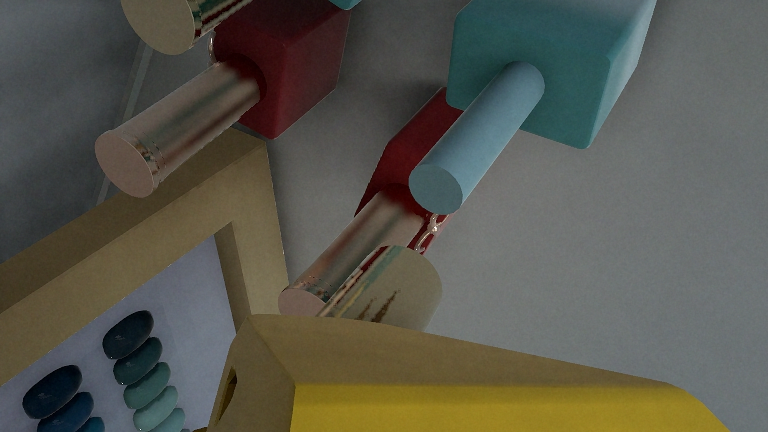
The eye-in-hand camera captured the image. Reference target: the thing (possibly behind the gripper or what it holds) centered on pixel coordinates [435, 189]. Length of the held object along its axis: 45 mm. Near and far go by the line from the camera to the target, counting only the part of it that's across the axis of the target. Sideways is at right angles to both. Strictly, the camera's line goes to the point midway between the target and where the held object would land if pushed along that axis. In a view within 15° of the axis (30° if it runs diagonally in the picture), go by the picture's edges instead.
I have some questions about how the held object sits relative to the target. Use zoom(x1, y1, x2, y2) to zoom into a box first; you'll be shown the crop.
zoom(320, 130, 560, 370)
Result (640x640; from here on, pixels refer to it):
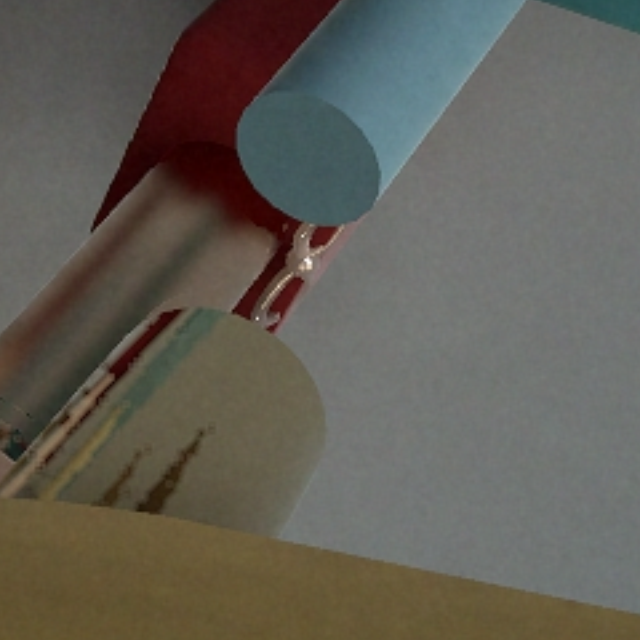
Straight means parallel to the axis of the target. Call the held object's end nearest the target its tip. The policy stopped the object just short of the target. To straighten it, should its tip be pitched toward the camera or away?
Its tip should be pitched toward the camera.
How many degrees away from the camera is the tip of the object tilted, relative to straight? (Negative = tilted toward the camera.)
14°
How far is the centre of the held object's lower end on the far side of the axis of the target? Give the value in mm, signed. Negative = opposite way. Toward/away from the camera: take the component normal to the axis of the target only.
3.3
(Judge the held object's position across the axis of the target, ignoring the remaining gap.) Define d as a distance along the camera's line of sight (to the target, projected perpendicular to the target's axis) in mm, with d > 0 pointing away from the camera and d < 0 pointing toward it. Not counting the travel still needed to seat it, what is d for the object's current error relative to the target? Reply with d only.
3.3
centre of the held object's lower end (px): [215, 411]
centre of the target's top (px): [307, 159]
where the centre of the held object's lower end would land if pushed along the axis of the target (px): [344, 239]
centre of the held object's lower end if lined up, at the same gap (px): [171, 327]
